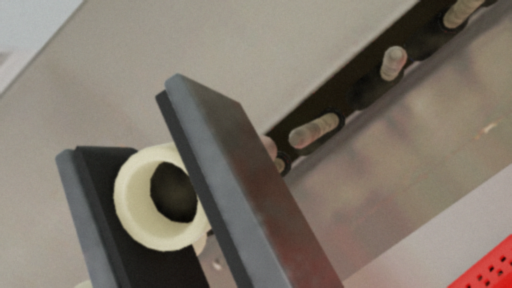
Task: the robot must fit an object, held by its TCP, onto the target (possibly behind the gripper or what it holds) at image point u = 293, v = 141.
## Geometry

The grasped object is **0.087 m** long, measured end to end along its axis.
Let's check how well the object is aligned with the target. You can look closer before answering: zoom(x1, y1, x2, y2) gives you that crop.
zoom(220, 100, 330, 210)
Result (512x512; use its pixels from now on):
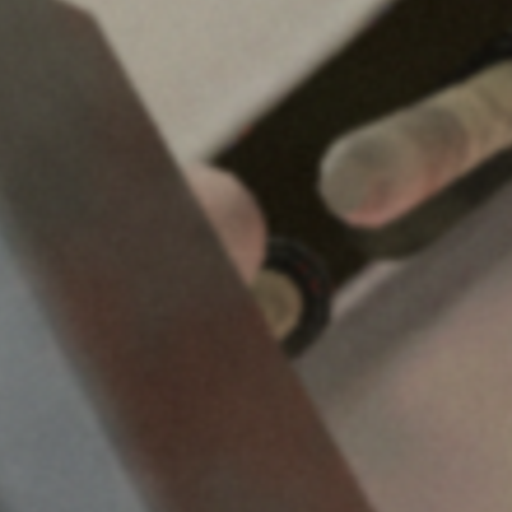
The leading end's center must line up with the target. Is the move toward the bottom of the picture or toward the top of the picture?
up
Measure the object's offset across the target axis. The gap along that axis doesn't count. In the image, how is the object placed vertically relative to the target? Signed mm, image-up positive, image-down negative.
-2.7 mm
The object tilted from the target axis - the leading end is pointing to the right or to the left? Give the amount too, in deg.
Hard to tell from this view: probably between 18 deg left and 20 deg right. I'd look again from closer, or from another side.
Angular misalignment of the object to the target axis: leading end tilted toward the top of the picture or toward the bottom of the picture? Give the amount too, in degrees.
Hard to tell from this view: somewhere between 21 deg up and 17 deg down. A closer look or another angle would help.
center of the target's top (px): (343, 191)
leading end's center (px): (194, 236)
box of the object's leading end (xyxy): [123, 164, 265, 309]
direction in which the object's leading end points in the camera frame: [0.25, -0.10, 0.96]
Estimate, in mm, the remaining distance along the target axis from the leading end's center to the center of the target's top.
Hard to tell from nearly end-on: probably 0 to 15 mm. A look from the side would settle it.
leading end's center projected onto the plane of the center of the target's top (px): (230, 219)
